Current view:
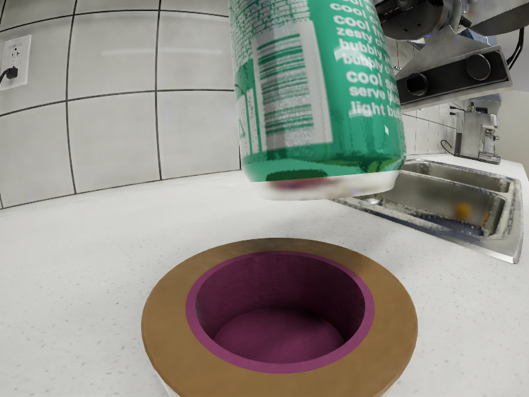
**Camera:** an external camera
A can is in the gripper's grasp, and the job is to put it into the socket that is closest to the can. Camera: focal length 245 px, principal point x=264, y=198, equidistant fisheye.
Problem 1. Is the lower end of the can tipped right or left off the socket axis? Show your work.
Lower end at x=327, y=191
50 mm back along its center line: x=310, y=57
If it were straight, that would be at x=327, y=48
The difference has a component of 16.8 px left
At about 2.82 px/mm, that's 16.8 / 2.82 = 6.0 mm
Its top leans asin(6.0 / 50) = 7° that way, so its lower end points right
So: right
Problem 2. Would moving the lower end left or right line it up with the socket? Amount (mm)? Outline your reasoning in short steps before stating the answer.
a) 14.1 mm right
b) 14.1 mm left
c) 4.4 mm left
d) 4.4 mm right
Lower end at x=327, y=191, socket at x=280, y=295
Gap along the axis ≈ 32.8 mm
Pushed straight in, it lands at x=320, y=271
Its miss has a component of 38.0 px right
Scale that way ≈ 2.69 px/mm
Offset = 38.0 / 2.69 = 14.1 mm
So: b
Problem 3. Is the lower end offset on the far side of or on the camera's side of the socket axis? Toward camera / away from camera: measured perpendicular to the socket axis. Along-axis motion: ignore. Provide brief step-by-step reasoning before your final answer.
Lower end at x=327, y=191, socket at x=280, y=295
Gap along the axis ≈ 32.8 mm
Pushed straight in, it lands at x=320, y=271
Its miss has a component of 25.9 px away from the camera
Scale that way ≈ 1.55 px/mm
Offset = 25.9 / 1.55 = 16.7 mm
So: far side
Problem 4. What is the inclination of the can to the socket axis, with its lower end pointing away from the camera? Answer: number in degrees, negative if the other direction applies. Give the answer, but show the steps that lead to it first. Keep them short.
If it were straight, the can would be seen about 76° from end-on
It's seen about 85° from end-on
Its top leans 85 - 76 = 9° away from the camera, so its lower end points towards the camera
So: -9
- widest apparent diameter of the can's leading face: 134 px
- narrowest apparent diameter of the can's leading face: 13 px
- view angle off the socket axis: 51°
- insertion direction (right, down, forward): [0.01, 0.96, 0.28]
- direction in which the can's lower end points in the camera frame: [0.10, 0.99, 0.10]
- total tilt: 12°
